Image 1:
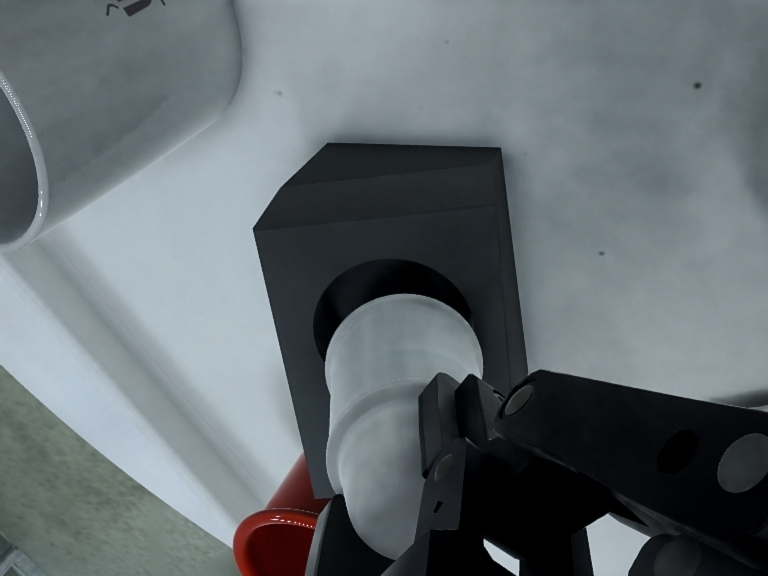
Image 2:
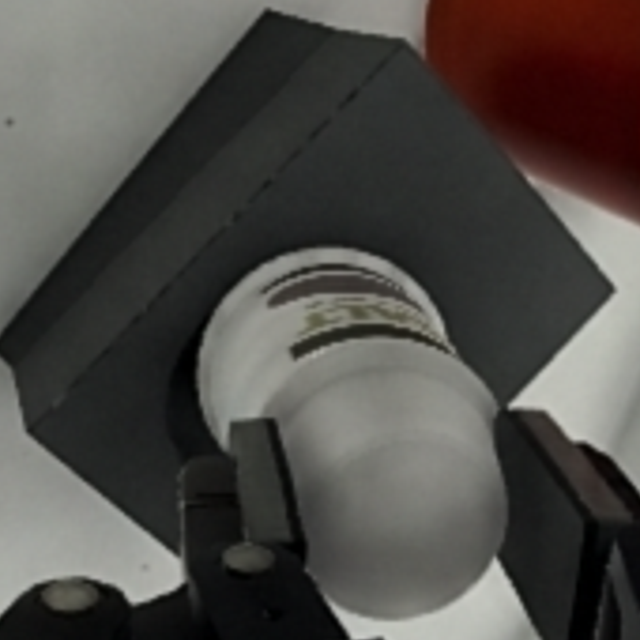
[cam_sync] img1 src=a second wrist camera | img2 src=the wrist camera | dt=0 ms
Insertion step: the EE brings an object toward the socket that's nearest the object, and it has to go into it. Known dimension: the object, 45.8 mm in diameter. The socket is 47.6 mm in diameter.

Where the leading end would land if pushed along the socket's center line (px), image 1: (405, 356)
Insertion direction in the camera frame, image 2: [-0.17, -0.31, 0.93]
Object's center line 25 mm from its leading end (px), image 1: (407, 408)
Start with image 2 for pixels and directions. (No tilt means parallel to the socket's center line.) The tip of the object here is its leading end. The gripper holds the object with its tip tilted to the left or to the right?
The tip is tilted to the right.
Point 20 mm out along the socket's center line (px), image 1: (387, 368)
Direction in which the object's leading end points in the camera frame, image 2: [-0.02, -0.31, 0.95]
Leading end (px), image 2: (324, 371)
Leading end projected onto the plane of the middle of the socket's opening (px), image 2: (314, 361)
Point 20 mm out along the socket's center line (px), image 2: (324, 441)
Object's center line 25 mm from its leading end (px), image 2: (348, 418)
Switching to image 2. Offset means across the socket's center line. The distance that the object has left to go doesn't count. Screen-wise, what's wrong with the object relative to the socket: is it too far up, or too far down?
It's too far up on the screen.
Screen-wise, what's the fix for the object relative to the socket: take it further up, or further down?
Take it further down on the screen.
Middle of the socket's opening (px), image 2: (291, 403)
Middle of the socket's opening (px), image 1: (392, 332)
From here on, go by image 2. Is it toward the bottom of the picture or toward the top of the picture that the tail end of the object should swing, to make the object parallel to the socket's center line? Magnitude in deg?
Down, 1°
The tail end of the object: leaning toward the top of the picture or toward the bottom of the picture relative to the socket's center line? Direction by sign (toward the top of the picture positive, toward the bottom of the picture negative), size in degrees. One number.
1
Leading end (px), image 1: (403, 366)
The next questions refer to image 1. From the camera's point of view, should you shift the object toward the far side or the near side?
The near side
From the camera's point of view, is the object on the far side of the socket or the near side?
The far side
